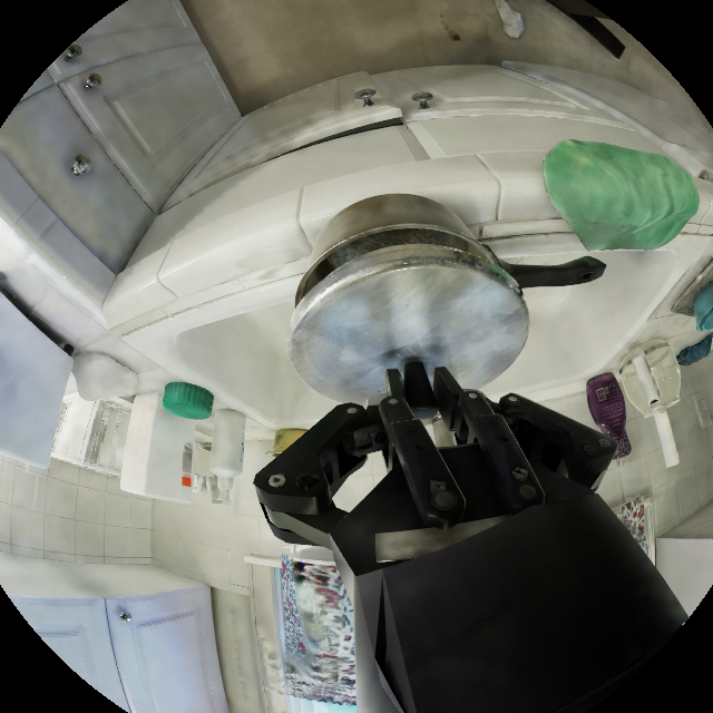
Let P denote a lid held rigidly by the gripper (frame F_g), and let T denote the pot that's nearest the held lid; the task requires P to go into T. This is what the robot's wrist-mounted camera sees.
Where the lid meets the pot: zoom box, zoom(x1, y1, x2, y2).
zoom(190, 70, 630, 510)
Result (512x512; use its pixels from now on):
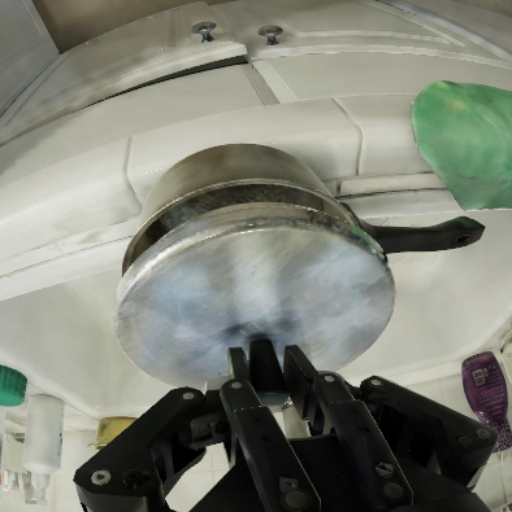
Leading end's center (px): [253, 303]
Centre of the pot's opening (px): [246, 280]
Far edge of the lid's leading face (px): [262, 361]
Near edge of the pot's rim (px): [227, 186]
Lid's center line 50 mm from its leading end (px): [266, 382]
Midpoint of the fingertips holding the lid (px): [262, 364]
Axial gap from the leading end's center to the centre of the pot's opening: 26 mm
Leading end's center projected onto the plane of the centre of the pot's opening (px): [247, 268]
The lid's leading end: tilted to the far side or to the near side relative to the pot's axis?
Far side
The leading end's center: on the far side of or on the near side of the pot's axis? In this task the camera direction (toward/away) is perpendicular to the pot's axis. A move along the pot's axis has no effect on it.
Near side
